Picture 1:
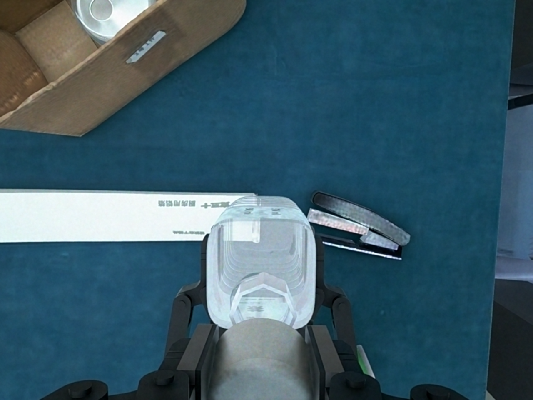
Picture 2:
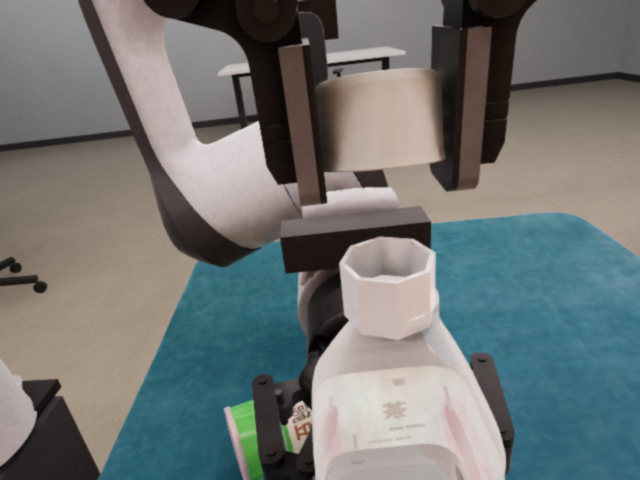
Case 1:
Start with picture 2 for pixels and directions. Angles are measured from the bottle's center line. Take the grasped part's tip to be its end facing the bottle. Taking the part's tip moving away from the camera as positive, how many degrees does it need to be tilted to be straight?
13°

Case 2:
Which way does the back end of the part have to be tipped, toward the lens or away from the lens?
Toward the lens

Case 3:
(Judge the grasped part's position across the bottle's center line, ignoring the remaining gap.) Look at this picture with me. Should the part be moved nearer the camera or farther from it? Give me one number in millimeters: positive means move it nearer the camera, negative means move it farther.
+5.0 mm

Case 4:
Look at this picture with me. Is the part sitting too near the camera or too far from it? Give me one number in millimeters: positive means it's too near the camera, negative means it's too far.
-5.0 mm

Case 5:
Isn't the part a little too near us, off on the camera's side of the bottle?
No

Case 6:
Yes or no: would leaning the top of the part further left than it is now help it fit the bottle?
no

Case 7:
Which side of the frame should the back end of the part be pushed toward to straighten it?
Right

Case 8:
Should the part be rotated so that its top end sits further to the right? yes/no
yes
